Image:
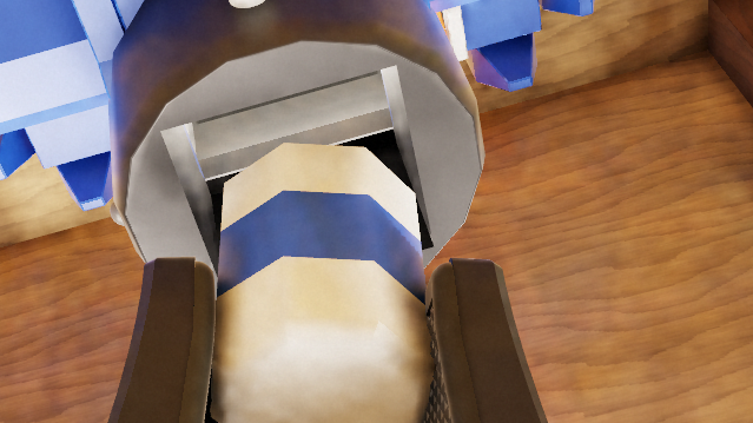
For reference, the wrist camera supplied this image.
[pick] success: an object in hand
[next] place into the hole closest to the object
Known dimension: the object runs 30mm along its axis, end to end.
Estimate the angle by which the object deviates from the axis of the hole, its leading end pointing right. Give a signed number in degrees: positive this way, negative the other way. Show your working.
Leading end at (316, 206)
30 mm back along its center line: (321, 408)
If it were straight, that would be at (367, 403)
The difference has a component of 45.9 px left
At about 10.09 px/mm, that's 45.9 / 10.09 = 4.5 mm
Its back end leans asin(4.5 / 30) = 9° that way, so its leading end points right
So: 9
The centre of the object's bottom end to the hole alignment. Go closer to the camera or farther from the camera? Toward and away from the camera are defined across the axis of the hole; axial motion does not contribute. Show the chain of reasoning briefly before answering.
Leading end at (316, 206), hole at (306, 192)
Gap along the axis ≈ 4.6 mm
Pushed straight in, it lands at (309, 181)
Its miss has a component of 9.8 px closer to the camera
Scale that way ≈ 6.16 px/mm
Offset = 9.8 / 6.16 = 1.6 mm
So: farther
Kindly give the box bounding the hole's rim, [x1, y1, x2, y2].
[159, 64, 435, 304]
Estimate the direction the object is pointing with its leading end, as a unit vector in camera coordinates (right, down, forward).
[0.00, -0.64, 0.76]
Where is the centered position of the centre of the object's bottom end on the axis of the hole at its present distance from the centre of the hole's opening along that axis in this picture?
(312, 217)
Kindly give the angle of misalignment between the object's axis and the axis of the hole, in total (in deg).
9°
